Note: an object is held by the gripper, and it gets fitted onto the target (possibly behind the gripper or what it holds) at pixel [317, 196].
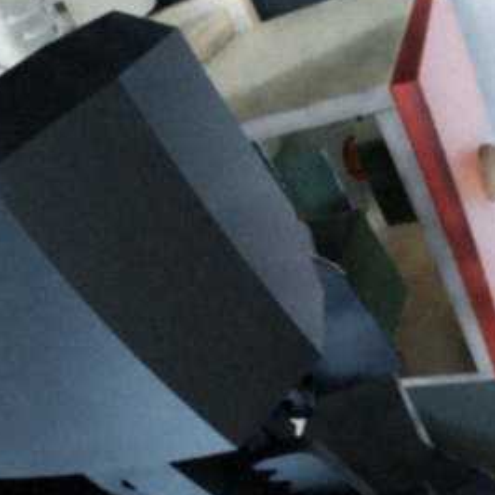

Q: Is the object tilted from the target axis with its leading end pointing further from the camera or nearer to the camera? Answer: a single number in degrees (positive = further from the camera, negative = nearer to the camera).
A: -2
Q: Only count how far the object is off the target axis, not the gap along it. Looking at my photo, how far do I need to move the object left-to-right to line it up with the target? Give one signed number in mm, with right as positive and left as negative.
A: -14 mm
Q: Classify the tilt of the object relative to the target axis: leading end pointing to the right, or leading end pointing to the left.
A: Right
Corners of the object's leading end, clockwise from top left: [265, 224], [362, 206], [411, 289], [318, 298]
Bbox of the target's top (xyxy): [269, 149, 363, 236]
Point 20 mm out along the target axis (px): [301, 234]
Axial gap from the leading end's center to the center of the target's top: 26 mm
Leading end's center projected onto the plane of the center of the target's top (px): [355, 206]
